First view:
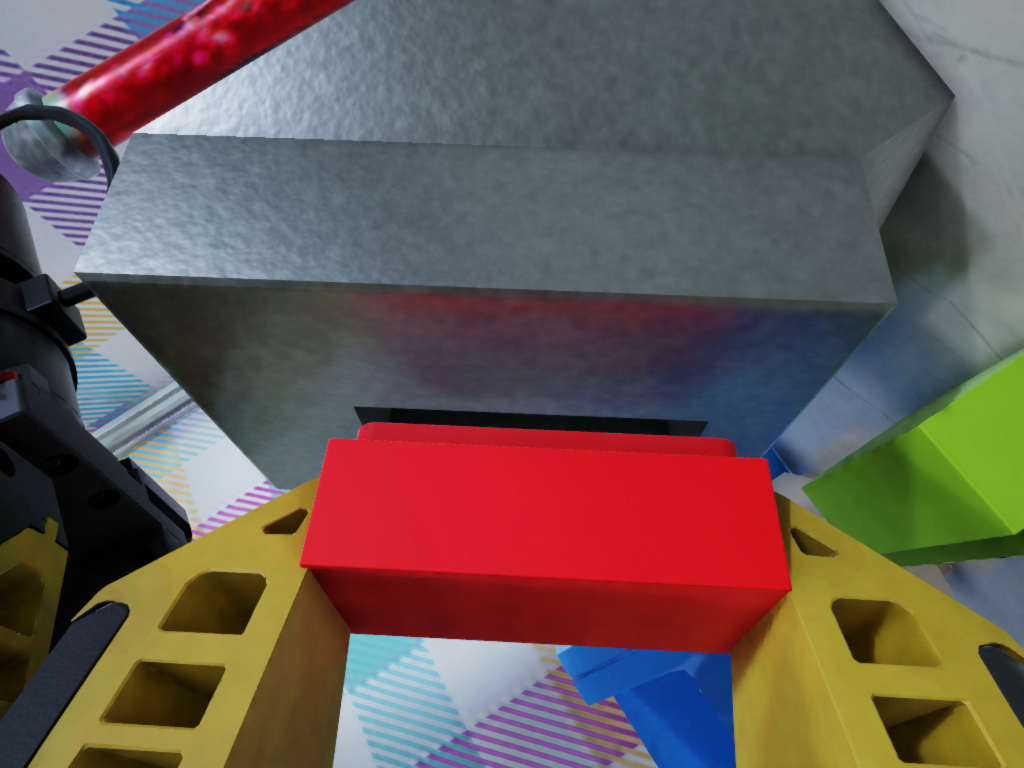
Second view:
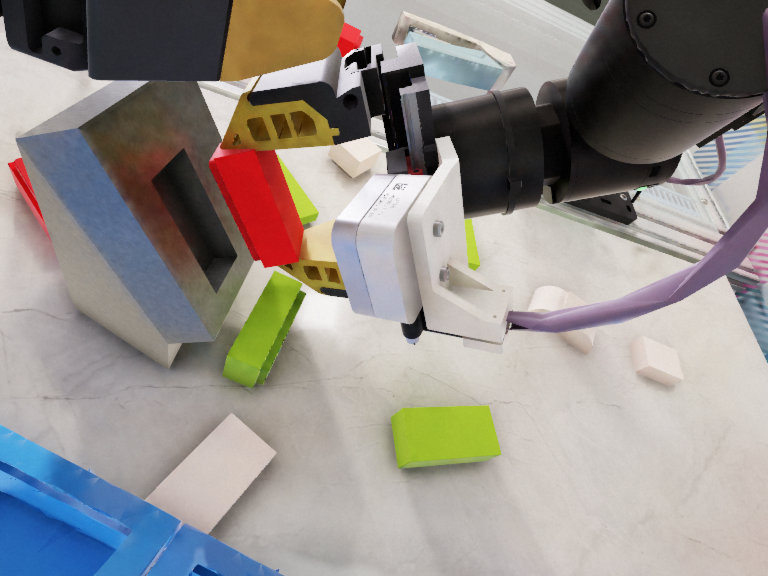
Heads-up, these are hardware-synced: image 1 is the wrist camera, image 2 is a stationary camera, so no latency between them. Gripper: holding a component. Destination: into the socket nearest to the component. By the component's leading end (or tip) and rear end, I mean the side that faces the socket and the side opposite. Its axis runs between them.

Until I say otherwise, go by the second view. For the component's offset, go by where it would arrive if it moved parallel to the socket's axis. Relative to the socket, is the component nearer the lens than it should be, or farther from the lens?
Farther
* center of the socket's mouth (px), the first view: x=528, y=447
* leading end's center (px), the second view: x=238, y=204
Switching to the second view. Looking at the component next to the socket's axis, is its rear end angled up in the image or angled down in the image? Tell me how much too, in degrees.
4.1° up
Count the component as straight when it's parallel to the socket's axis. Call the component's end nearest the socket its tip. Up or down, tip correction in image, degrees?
Up 4.1°
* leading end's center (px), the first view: x=543, y=470
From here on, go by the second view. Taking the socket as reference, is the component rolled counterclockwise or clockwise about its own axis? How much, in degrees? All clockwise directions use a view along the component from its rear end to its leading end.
0.1° counterclockwise
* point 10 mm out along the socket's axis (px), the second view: x=219, y=221
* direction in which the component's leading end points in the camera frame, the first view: [0.05, -0.81, 0.58]
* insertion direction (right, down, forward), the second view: [-0.98, 0.08, 0.19]
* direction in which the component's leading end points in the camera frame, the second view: [-0.98, 0.17, 0.09]
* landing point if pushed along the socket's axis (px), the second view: x=217, y=207
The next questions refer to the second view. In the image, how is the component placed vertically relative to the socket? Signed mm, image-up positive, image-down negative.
+7 mm
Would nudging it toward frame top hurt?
Yes
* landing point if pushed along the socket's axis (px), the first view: x=544, y=406
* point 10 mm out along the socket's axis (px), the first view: x=526, y=495
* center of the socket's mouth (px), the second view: x=200, y=223
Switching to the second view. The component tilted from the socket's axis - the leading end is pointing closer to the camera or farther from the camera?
closer
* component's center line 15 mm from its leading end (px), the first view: x=540, y=556
